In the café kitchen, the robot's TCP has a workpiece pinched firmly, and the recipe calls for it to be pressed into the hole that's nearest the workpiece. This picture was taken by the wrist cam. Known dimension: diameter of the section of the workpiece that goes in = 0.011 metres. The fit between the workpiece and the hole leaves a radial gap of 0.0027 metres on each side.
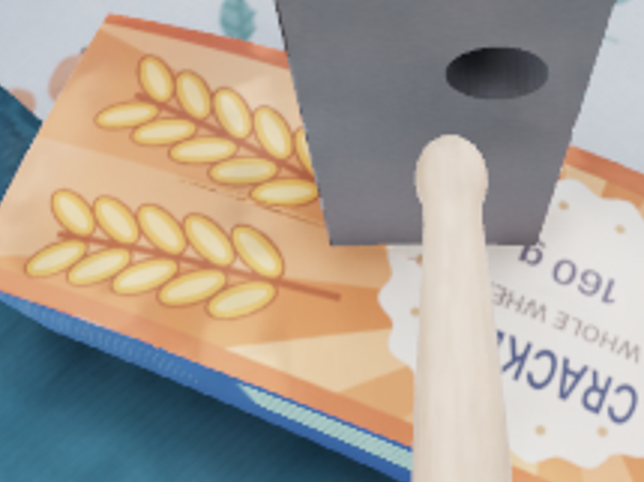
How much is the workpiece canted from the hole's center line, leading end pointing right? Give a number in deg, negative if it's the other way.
-1
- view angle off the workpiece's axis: 70 degrees
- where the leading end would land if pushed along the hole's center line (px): (447, 74)

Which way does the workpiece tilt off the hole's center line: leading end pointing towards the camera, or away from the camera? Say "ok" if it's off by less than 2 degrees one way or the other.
towards

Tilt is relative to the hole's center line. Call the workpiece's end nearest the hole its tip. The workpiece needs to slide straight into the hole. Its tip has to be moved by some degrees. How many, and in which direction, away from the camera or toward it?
9 degrees, away from the camera.
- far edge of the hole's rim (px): (497, 99)
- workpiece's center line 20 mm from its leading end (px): (454, 256)
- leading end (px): (449, 137)
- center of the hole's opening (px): (497, 74)
